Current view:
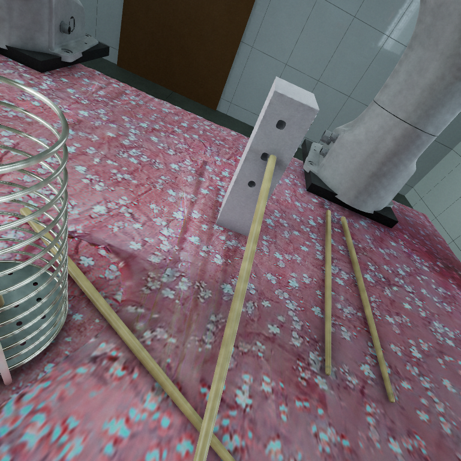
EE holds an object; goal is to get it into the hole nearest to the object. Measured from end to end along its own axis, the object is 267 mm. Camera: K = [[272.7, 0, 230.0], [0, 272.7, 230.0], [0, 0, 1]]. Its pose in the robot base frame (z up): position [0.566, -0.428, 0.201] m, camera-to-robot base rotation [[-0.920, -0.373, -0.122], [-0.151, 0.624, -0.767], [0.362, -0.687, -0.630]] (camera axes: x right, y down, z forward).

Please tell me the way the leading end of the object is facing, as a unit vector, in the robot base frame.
[0.00, -0.96, 0.27]

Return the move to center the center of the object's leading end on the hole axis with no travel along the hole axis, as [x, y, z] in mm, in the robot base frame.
[5.8, 0.0, -4.5]

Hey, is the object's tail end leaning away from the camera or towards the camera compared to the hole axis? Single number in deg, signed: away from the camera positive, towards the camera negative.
+15

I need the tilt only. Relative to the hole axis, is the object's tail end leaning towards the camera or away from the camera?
away

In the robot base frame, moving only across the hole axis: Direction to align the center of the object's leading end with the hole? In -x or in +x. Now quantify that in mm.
5.8 mm +x

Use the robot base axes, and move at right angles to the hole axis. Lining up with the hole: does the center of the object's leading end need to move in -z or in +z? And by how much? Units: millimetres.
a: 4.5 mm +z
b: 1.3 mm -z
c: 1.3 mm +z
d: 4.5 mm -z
d

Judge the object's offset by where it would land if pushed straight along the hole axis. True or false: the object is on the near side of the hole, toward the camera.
True

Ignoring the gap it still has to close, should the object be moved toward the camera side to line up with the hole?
No
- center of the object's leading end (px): (272, 156)
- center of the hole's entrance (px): (265, 156)
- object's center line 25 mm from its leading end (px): (268, 174)
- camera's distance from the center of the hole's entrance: 26.8 cm
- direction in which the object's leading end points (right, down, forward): [0.24, -0.79, 0.57]
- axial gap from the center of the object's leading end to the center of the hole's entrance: 3.2 mm
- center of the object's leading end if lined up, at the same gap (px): (265, 158)
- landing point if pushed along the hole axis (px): (272, 155)
